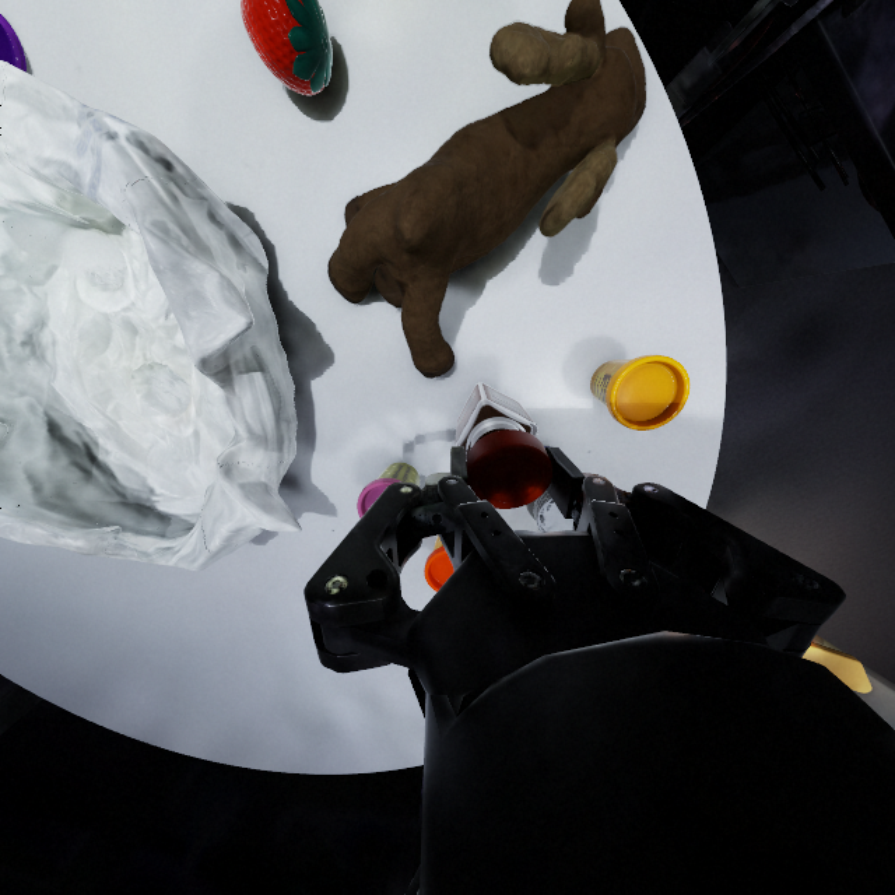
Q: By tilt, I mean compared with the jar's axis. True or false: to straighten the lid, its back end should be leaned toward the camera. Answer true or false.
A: true

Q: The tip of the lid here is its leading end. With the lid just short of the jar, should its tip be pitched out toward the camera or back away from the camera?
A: Back away from the camera

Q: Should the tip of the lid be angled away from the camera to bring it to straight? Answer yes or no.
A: yes

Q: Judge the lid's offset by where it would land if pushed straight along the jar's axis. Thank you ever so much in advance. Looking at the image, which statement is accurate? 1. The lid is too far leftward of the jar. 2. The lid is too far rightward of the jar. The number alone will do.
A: 2

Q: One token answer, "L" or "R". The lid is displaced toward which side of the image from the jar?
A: R

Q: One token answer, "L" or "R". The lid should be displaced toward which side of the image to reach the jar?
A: L

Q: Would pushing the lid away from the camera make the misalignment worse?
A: Yes

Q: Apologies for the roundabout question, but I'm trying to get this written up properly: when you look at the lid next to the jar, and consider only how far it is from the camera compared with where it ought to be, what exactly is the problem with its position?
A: It's too far from the camera

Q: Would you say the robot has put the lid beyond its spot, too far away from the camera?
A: Yes
